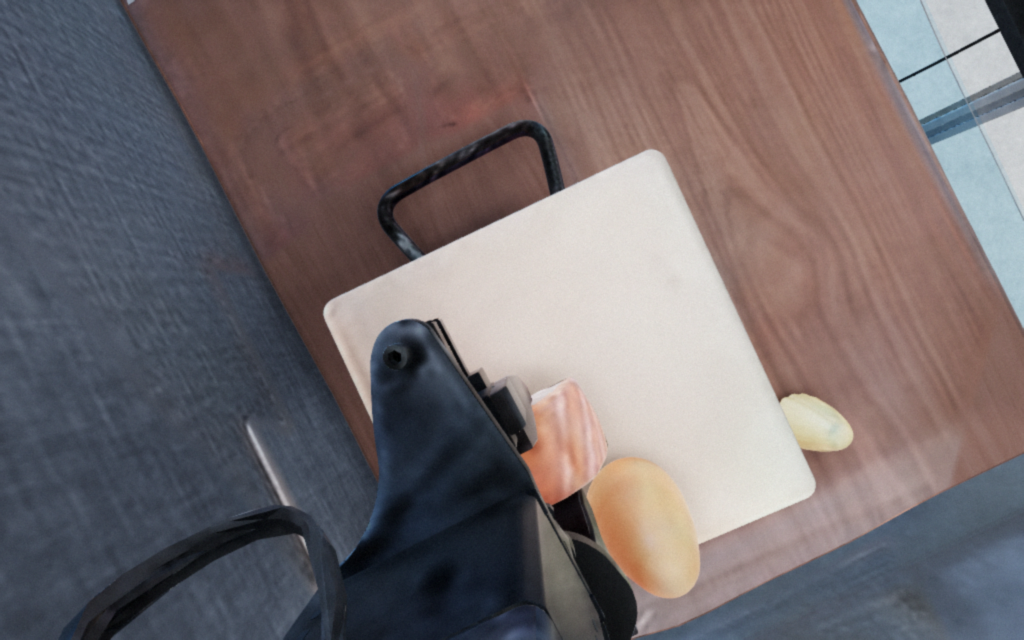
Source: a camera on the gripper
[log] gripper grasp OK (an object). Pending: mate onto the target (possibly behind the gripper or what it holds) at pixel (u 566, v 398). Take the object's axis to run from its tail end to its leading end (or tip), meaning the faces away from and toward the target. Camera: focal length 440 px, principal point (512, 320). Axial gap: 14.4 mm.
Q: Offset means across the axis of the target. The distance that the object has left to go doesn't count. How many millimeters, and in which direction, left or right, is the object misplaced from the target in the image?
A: 14.3 mm, left
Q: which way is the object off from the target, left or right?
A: left
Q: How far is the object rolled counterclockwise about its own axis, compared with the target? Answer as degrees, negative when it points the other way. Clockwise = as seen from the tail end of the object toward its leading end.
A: 3
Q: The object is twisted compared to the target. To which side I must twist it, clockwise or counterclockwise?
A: Clockwise
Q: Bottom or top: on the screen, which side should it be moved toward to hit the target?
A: top
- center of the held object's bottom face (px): (529, 441)
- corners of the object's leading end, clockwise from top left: (446, 437), (574, 372), (613, 445), (484, 510)
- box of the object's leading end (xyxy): [446, 372, 613, 510]
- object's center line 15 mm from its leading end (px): (529, 455)
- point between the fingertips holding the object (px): (522, 453)
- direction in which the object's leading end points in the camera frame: [0.04, -0.02, 1.00]
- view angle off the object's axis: 17°
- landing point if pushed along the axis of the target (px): (528, 430)
